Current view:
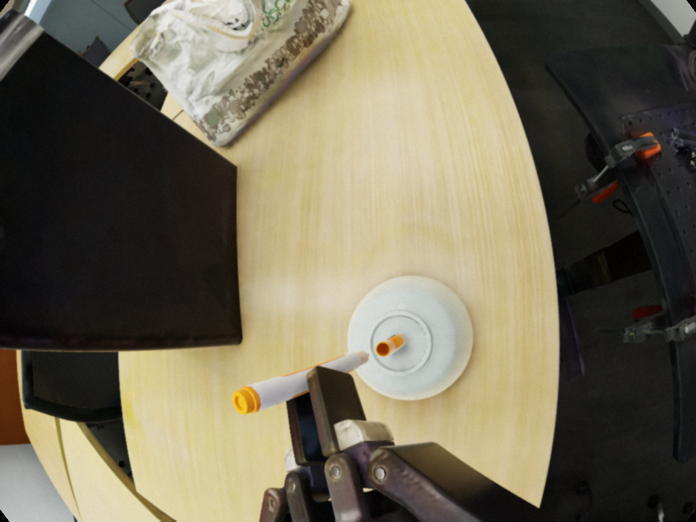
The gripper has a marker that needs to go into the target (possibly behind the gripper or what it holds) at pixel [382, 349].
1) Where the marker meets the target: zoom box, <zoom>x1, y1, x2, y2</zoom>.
<zoom>310, 320, 410, 420</zoom>
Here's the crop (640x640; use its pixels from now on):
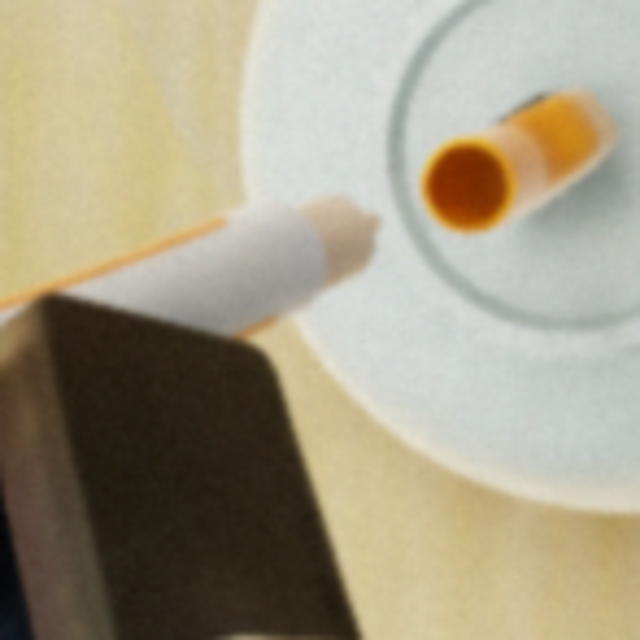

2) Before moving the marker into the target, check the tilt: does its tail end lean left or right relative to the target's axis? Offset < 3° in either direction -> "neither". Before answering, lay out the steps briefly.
Leading end at [375, 220]
30 mm back along its center line: [196, 299]
If it were straight, that would be at [265, 262]
The difference has a component of 73.7 px left
At about 12.06 px/mm, that's 73.7 / 12.06 = 6.1 mm
Its tail end leans asin(6.1 / 30) = 12° that way, so its leading end points right
Answer: left

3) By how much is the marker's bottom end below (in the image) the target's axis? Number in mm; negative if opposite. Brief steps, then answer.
Leading end at [375, 220], target at [467, 185]
Gap along the axis ≈ 27.4 mm
Pushed straight in, it lands at [448, 191]
Its miss has a component of 6.1 px down in the image
Scale that way ≈ 9.3 px/mm
Offset = 6.1 / 9.3 = 0.7 mm
Answer: 0.7

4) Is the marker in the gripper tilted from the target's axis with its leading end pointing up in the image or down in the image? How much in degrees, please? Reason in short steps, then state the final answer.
Leading end at [375, 220]
30 mm back along its center line: [196, 299]
If it were straight, that would be at [265, 262]
The difference has a component of 42.6 px down in the image
At about 12.47 px/mm, that's 42.6 / 12.47 = 3.4 mm
Its tail end leans asin(3.4 / 30) = 7° that way, so its leading end points up in the image
Answer: up, 7°
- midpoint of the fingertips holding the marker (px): [45, 397]
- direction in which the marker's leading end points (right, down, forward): [0.53, 0.06, 0.85]
